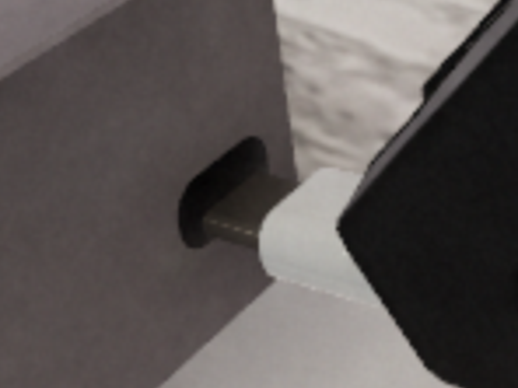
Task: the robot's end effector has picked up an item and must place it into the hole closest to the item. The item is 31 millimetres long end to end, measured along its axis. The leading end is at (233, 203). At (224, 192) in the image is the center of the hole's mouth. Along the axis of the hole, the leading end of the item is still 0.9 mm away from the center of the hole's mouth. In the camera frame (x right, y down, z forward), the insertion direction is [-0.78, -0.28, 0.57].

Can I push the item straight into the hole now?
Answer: Not yet. Swing the item's back end 4 deg toward the bottom of the picture and 4 deg to the far side, pivoting on its leading end. Shift the item 0.0007 m toward the top of the picture. Then slide it straight in.

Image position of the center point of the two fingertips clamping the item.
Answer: (439, 232)

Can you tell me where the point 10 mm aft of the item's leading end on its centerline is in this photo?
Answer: (327, 228)

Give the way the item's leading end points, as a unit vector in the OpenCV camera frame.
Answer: [-0.76, -0.19, 0.62]

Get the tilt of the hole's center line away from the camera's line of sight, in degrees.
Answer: 54 deg

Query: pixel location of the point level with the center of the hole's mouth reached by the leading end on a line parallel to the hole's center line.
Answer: (224, 200)
